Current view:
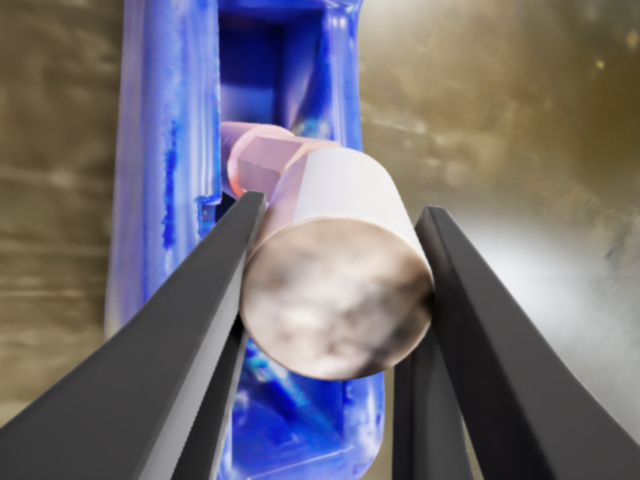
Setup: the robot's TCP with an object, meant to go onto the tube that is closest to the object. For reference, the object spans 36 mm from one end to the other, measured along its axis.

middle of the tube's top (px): x=321, y=186
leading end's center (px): x=335, y=209
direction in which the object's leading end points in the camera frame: [0.03, -0.42, 0.90]
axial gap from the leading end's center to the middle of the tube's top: 8.2 mm
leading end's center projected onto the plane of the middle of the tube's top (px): x=317, y=201
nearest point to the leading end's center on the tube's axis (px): x=339, y=193
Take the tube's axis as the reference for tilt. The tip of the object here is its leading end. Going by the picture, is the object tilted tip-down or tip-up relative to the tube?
tip-up
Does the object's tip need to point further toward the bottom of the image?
Yes
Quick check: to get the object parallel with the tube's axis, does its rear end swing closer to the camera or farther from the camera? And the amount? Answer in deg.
farther, 23.7°
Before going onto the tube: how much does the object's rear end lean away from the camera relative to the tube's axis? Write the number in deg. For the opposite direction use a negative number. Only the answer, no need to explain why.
-23.7
